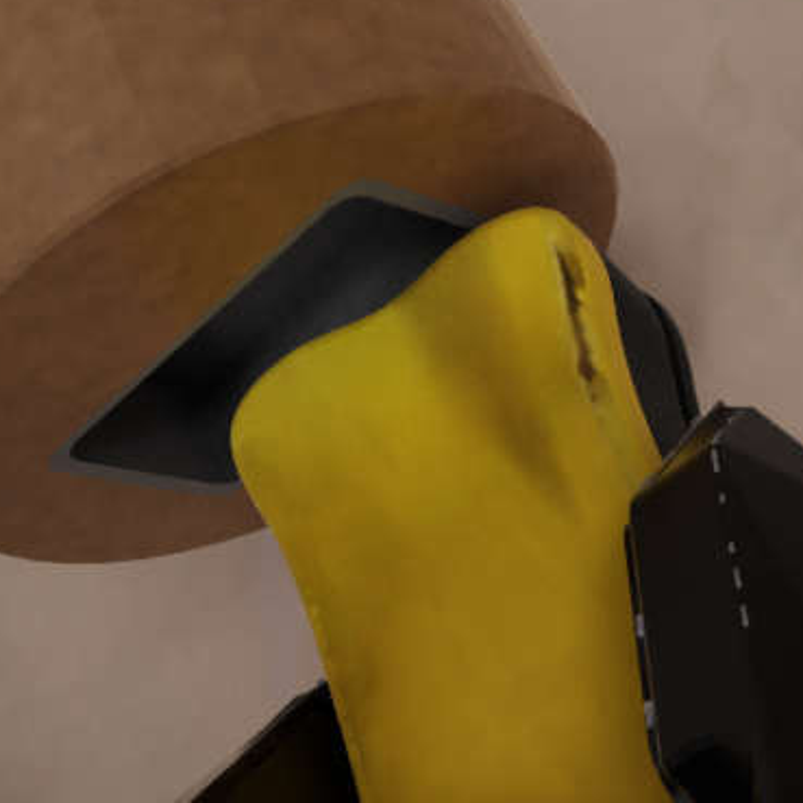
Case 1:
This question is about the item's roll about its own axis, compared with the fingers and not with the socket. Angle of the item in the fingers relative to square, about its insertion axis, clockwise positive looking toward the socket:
+2.8°

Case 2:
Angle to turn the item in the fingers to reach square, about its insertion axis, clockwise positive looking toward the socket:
-2.8°

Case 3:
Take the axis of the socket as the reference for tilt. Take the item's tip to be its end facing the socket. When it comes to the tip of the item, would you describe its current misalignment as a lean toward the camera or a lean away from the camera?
Away

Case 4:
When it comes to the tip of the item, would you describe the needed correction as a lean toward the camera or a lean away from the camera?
Toward

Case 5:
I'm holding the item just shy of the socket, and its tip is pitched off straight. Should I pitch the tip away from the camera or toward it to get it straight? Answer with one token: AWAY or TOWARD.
TOWARD

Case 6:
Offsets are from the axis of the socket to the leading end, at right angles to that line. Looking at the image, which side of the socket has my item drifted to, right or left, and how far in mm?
Right, 12.6 mm

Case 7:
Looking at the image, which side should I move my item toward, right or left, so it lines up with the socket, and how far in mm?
Left, 12.6 mm

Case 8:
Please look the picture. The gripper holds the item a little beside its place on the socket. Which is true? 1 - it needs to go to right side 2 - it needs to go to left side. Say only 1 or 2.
2

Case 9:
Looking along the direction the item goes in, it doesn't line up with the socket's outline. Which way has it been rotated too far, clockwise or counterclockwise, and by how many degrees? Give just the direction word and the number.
clockwise 10.5

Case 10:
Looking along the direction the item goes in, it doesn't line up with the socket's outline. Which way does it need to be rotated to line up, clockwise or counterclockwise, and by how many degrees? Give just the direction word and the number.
counterclockwise 10.5

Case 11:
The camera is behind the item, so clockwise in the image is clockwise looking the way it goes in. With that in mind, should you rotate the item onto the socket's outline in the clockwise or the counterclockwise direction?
Rotate it in the counterclockwise direction.

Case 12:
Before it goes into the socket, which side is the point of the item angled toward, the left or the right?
It's angled toward the right.

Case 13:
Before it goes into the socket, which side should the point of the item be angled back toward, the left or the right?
It should be angled back toward the left.

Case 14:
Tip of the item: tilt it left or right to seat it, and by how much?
Left by 5.5°
